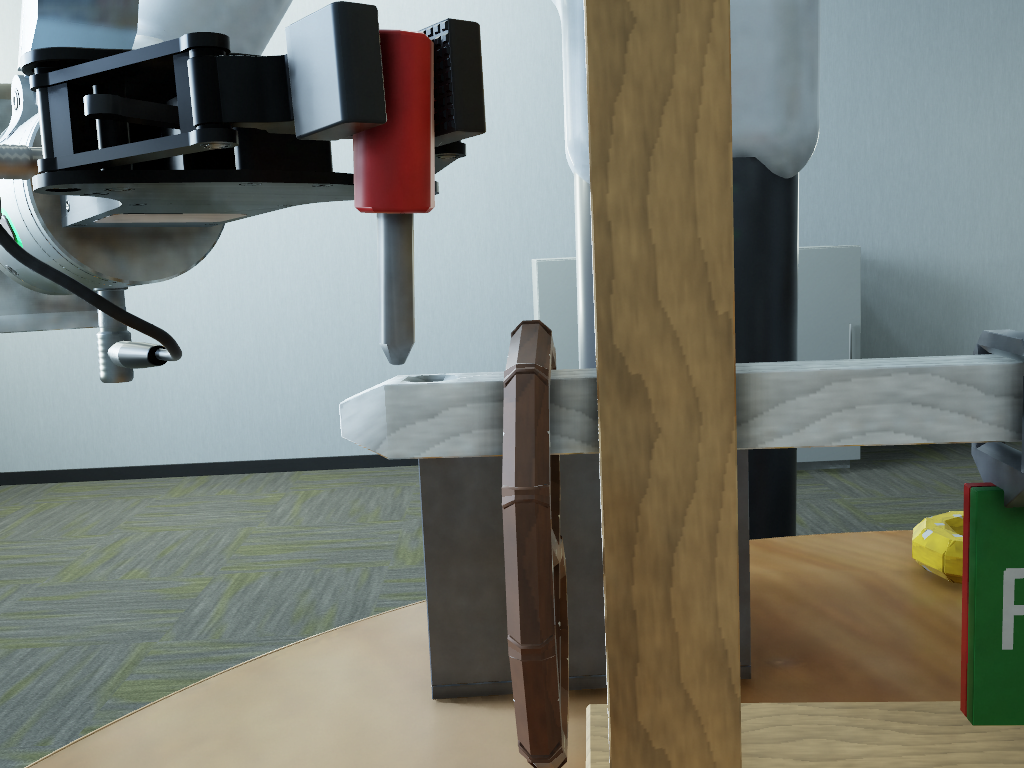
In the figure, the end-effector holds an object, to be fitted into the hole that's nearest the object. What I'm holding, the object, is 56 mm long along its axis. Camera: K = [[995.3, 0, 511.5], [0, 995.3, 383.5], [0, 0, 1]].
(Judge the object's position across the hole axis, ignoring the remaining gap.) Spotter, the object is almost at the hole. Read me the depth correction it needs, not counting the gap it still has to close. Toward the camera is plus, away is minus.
+3.1 mm
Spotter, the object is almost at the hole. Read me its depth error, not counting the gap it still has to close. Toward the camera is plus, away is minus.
-3.1 mm
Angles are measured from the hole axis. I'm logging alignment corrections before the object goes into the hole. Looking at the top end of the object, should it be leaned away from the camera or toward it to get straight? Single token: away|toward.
away
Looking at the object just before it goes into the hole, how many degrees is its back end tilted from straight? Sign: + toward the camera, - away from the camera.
+3.5°
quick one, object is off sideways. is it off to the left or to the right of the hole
to the left
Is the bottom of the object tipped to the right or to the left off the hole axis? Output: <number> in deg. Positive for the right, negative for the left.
-2.6
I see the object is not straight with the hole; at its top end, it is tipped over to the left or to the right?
It is tipped to the right.
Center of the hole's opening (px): (430, 378)
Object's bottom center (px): (397, 364)
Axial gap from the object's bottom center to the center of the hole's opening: 2.5 mm
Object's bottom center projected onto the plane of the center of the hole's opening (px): (398, 378)
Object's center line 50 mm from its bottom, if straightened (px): (379, 74)
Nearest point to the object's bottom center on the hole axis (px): (430, 364)
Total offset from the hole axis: 6.5 mm
